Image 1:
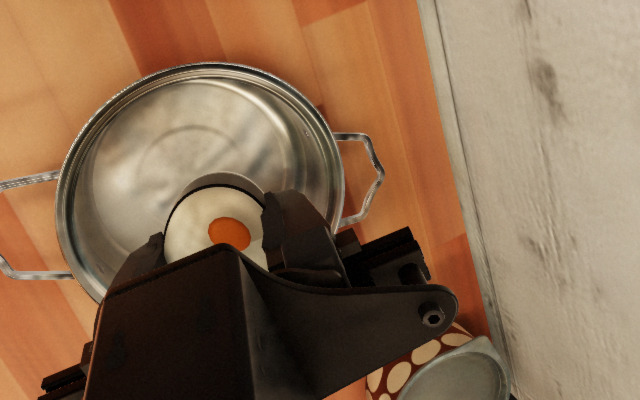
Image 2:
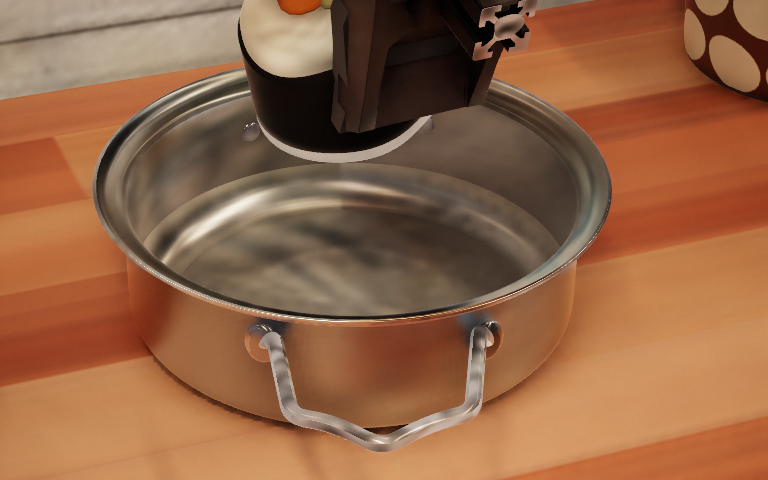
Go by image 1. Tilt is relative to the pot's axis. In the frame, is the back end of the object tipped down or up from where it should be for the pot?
up

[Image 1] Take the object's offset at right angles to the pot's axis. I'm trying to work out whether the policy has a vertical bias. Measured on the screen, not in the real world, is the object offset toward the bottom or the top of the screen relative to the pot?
Bottom

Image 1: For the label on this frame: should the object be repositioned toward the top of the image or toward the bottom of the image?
Top

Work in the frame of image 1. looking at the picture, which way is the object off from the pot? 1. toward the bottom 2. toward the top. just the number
1

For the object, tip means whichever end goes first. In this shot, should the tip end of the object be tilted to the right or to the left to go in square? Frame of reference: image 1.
It should be tilted to the left.

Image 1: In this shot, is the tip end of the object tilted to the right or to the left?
It's tilted to the right.

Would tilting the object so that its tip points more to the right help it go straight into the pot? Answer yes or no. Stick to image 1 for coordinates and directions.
no

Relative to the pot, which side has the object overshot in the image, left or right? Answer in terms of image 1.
Right

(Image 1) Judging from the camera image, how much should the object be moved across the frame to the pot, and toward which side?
1.4 mm toward the left
